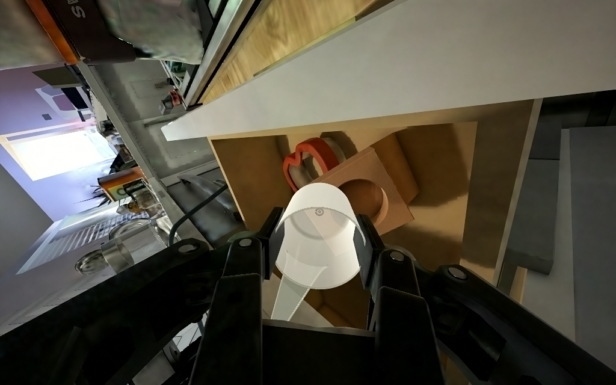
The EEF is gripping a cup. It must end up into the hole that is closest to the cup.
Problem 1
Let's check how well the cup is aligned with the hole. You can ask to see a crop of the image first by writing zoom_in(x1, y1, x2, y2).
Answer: zoom_in(200, 90, 440, 330)
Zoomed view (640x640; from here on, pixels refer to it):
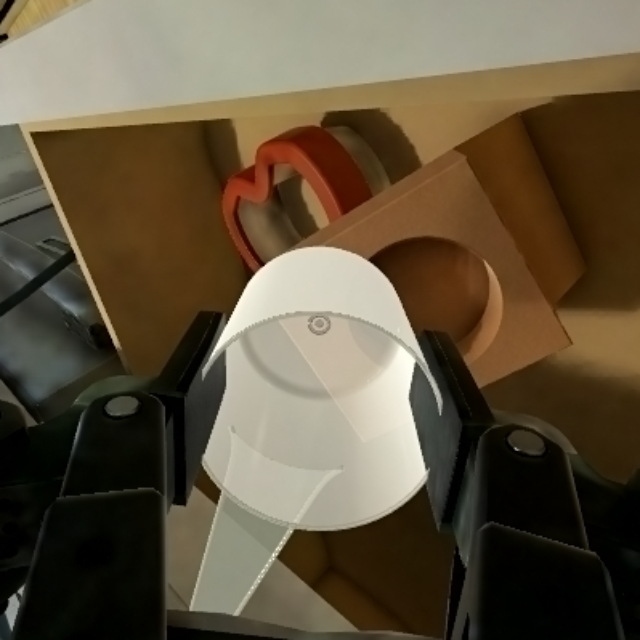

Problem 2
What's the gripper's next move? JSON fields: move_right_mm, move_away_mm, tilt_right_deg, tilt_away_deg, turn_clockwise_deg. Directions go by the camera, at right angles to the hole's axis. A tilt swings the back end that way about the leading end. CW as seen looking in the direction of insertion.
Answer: {"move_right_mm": 29.9, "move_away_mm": 7.6, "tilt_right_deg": -3, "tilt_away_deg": -1, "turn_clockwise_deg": 0}
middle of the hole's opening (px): (422, 310)
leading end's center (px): (319, 323)
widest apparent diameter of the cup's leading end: 161 px
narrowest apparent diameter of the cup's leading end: 147 px
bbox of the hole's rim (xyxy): [346, 236, 502, 378]
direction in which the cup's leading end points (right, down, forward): [0.07, -0.31, 0.95]
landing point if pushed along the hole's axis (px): (324, 293)
